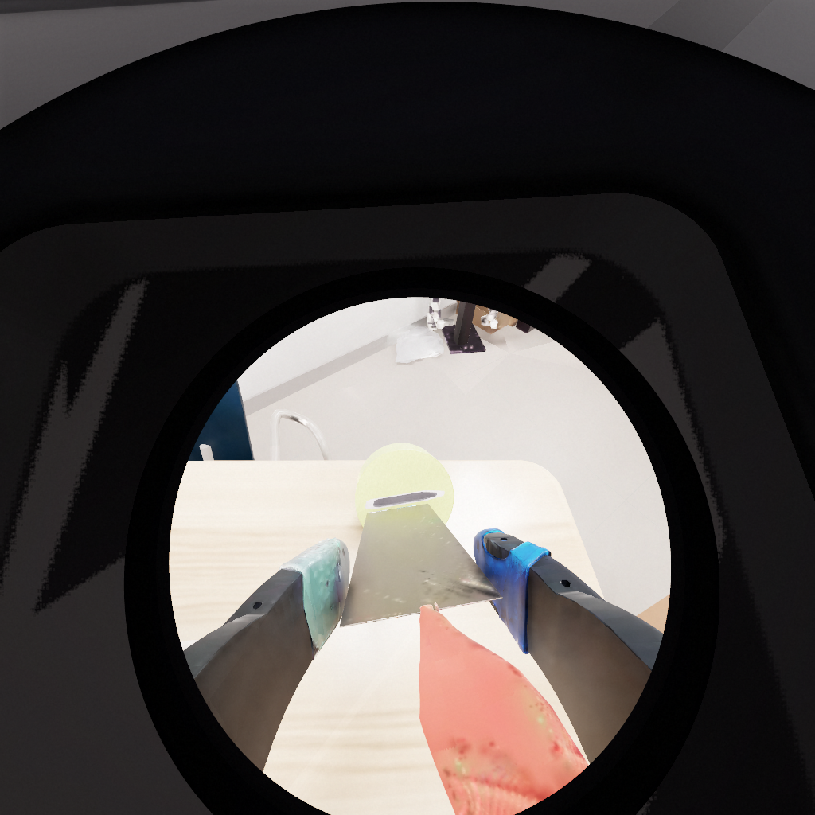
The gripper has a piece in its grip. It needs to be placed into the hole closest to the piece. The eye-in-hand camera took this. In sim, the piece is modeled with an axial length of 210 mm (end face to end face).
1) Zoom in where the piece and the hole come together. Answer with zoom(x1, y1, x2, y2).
zoom(240, 370, 570, 700)
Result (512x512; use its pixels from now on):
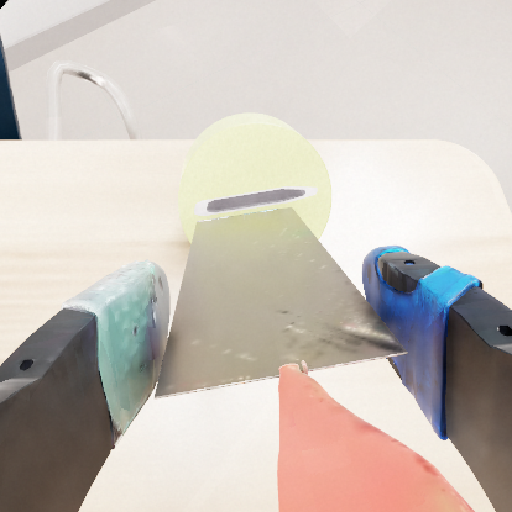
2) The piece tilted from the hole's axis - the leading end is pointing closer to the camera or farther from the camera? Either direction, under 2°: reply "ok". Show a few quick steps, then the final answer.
If it were straight, the piece would be seen about 18° from end-on
It's seen about 10° from end-on
Its back end leans 18 - 10 = 8° closer to the camera, so its leading end points farther from the camera
Answer: farther
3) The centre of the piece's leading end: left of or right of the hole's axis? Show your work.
Leading end at (244, 214), hole at (256, 199)
Gap along the axis ≈ 19.6 mm
Pushed straight in, it lands at (241, 202)
Its miss has a component of 15.3 px left
Scale that way ≈ 2.03 px/mm
Offset = 15.3 / 2.03 = 7.5 mm
Answer: left
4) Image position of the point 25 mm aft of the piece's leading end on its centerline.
(248, 225)
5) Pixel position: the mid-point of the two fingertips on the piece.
(264, 253)
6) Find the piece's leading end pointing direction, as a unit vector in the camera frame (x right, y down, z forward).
[-0.10, 0.12, 0.99]
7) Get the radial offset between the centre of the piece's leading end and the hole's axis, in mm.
7.6
